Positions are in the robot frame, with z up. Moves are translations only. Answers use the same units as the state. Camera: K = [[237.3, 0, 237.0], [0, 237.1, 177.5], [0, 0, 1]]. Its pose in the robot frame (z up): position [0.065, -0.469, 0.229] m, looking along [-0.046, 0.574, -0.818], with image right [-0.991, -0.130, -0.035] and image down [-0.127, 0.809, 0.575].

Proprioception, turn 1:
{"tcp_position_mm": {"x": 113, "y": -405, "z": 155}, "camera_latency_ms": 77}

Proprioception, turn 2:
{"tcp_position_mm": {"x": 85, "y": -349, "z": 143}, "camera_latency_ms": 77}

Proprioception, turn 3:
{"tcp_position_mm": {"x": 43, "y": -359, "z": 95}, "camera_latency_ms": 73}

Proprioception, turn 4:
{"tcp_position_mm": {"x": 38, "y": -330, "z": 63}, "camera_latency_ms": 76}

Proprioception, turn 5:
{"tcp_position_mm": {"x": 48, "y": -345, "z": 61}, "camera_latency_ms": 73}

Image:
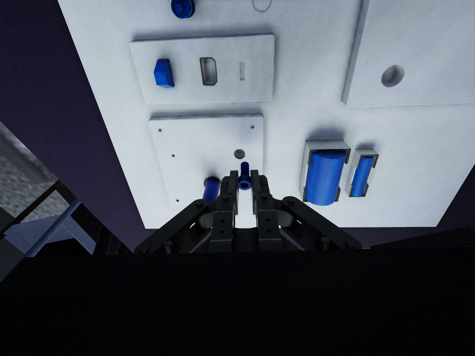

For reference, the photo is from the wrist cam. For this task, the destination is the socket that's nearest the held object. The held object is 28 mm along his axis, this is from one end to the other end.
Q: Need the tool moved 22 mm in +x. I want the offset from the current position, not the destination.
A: {"x": 22, "y": 0, "z": 0}
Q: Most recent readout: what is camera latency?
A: 73 ms
